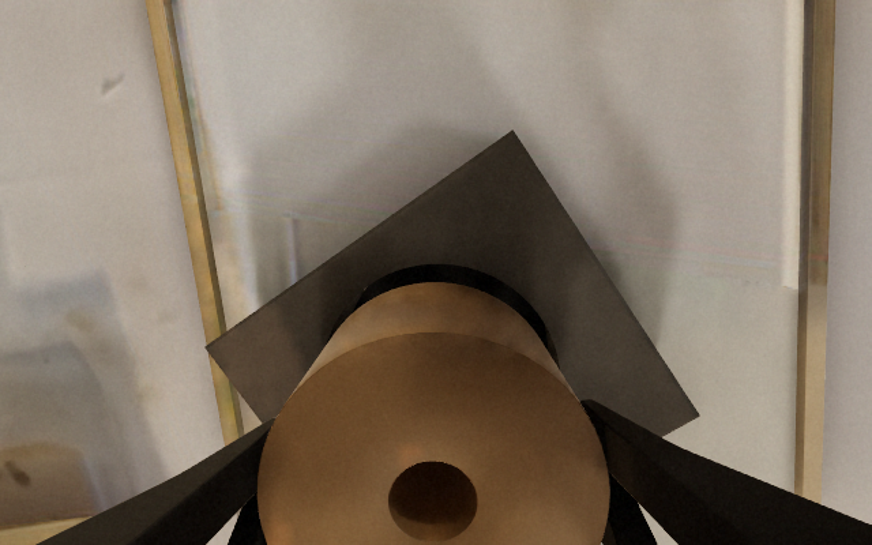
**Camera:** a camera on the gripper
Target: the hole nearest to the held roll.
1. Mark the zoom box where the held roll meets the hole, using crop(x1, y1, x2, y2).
crop(150, 145, 550, 545)
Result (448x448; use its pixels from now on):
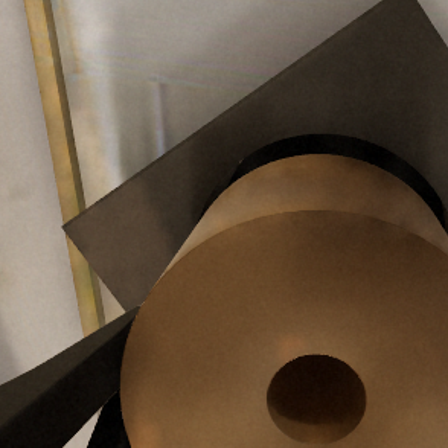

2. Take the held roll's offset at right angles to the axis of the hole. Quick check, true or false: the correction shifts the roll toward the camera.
True

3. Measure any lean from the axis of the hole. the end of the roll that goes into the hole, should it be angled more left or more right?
right

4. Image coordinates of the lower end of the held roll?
(319, 285)

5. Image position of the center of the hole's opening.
(323, 265)

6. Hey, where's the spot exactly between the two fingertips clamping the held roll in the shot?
(316, 320)

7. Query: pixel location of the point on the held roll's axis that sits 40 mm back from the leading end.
(317, 375)

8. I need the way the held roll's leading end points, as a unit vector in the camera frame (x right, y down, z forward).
[0.01, -0.17, 0.98]

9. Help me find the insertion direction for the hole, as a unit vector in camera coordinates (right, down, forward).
[0.08, -0.17, 0.98]

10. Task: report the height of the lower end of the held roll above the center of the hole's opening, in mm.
4.2 mm

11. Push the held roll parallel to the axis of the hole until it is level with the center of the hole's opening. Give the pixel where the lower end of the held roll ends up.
(320, 278)

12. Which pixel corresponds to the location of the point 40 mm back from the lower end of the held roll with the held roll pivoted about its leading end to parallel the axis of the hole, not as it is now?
(301, 374)
